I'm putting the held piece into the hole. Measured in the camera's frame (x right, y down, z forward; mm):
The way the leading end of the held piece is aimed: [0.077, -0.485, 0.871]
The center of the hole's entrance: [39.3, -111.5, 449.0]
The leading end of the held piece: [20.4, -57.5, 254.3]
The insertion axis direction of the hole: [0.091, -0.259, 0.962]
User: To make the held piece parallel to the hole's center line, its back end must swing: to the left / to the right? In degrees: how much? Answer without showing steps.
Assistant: Left, 1 deg
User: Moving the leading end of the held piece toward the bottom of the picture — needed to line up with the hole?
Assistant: No
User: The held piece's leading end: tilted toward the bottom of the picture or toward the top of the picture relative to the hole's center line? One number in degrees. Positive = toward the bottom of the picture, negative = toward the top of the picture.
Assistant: -14
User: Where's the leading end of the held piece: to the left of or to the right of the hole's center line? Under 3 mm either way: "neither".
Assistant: neither
